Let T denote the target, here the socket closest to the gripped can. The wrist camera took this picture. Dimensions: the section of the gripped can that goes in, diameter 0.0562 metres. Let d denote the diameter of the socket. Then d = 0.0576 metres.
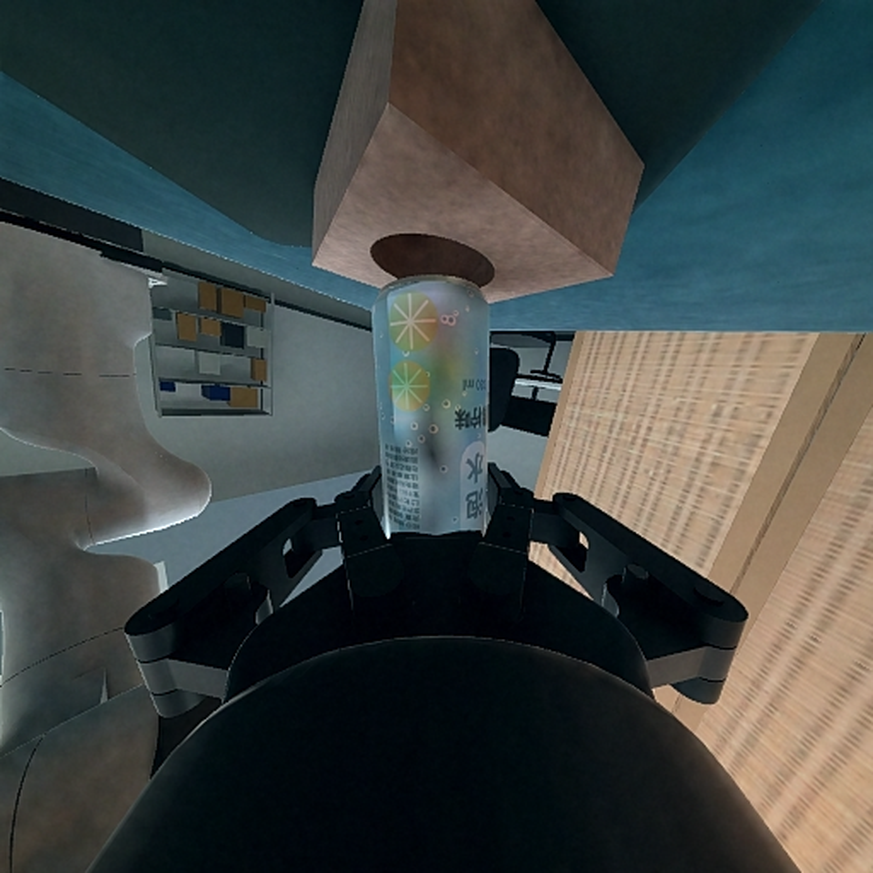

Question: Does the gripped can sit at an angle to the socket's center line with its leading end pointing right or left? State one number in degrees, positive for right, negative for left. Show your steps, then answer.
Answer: Leading end at (430, 296)
50 mm back along its center line: (432, 402)
If it were straight, that would be at (416, 401)
The difference has a component of 15.6 px right
At about 1.95 px/mm, that's 15.6 / 1.95 = 8.0 mm
Its rear end leans asin(8.0 / 50) = 9° that way, so its leading end points left
Final answer: -9
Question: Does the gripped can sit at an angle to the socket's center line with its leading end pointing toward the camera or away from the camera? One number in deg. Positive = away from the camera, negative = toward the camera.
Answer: +3
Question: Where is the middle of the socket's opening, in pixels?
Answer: (433, 268)
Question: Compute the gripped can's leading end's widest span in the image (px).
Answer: 104 px
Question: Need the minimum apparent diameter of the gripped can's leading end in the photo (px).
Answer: 37 px
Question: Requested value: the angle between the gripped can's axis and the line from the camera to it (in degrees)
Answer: 72°
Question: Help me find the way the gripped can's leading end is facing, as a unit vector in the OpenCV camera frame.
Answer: [-0.01, -0.98, -0.19]
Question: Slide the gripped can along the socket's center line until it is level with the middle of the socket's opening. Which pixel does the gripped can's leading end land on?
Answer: (434, 268)
